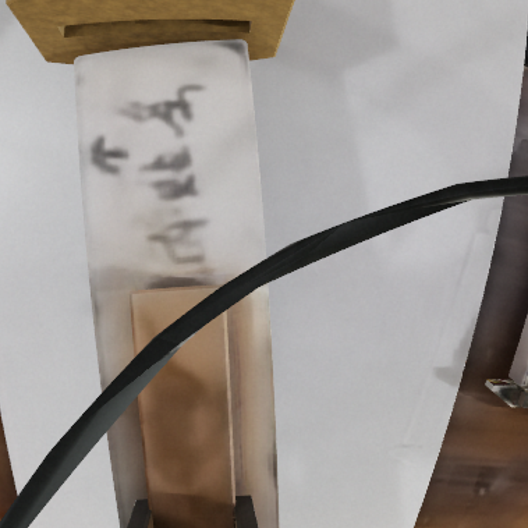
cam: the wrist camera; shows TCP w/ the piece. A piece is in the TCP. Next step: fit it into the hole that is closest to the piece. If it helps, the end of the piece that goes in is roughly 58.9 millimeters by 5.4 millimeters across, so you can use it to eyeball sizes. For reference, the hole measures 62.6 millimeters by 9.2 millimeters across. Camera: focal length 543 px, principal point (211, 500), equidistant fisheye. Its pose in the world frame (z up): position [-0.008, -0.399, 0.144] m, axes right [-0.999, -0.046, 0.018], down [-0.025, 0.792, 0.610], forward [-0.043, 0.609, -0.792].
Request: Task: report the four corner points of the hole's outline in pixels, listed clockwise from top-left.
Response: (57, 26), (251, 21), (249, 33), (63, 37)
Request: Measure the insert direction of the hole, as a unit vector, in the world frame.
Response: [0.02, -0.96, -0.29]
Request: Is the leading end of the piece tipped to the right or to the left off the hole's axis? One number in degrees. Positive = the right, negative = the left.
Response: -5
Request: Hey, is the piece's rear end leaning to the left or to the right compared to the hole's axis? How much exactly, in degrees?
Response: right, 5°
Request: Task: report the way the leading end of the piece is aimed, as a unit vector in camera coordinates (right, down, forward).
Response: [-0.06, -0.93, -0.36]
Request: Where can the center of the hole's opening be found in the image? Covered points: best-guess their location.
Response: (154, 25)
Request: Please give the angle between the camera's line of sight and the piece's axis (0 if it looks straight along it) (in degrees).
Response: 63°
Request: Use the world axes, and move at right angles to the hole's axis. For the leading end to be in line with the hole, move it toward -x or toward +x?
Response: +x
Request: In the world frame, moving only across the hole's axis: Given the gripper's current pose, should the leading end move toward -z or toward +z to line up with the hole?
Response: +z
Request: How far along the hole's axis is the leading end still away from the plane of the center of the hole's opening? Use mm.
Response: 4.7 mm
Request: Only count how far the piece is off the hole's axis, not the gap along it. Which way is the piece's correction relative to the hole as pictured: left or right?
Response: Left
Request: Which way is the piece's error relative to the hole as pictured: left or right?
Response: Right
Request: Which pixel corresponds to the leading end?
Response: (160, 47)
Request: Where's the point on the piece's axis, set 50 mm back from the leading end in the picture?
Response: (168, 175)
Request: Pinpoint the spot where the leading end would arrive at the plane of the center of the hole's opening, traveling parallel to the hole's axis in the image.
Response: (160, 36)
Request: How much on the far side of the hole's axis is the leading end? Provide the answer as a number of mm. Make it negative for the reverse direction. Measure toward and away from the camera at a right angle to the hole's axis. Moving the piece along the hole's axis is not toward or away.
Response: 8.4
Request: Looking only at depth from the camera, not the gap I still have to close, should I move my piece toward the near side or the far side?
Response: Toward the near side.
